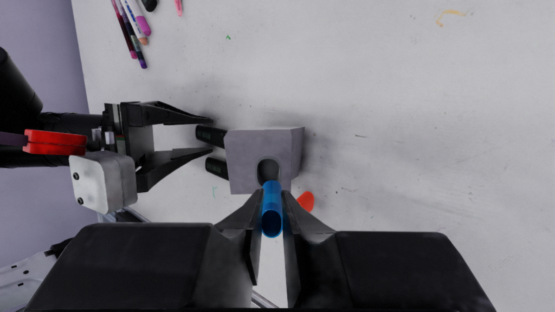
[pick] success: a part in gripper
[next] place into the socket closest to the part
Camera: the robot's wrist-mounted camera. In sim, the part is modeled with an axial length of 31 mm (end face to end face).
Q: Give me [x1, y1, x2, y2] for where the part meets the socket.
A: [190, 140, 310, 260]
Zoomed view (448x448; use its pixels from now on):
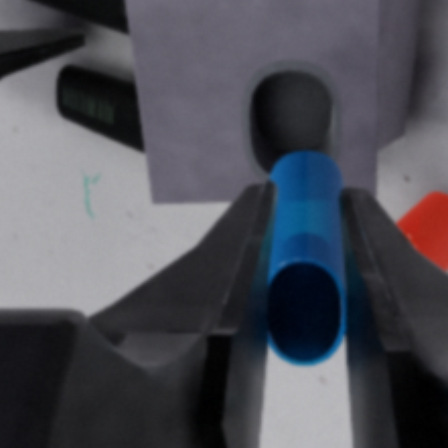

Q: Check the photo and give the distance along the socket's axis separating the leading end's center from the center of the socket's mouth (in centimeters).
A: 4.1

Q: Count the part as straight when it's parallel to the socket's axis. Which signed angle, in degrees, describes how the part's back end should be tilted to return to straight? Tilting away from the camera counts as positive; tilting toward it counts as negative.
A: -2.2°

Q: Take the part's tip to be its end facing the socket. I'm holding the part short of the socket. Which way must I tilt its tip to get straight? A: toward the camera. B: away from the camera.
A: B

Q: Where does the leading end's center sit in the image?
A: [306, 203]

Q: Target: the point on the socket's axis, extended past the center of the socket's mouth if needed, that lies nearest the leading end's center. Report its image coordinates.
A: [289, 225]

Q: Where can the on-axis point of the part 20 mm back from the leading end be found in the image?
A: [305, 271]

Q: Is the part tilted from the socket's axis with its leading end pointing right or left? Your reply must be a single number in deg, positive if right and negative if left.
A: 1.0

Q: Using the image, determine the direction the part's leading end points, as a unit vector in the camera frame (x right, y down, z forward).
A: [-0.01, -0.47, 0.88]

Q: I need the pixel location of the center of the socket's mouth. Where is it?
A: [292, 127]

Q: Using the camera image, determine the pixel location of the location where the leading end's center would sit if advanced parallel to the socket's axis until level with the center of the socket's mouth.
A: [306, 108]

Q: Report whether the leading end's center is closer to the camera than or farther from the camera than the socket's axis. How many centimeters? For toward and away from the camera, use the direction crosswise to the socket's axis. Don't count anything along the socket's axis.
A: 0.6 cm closer

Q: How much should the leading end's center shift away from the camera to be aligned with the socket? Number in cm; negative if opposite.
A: 0.6

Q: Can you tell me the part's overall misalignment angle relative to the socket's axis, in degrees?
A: 2.4
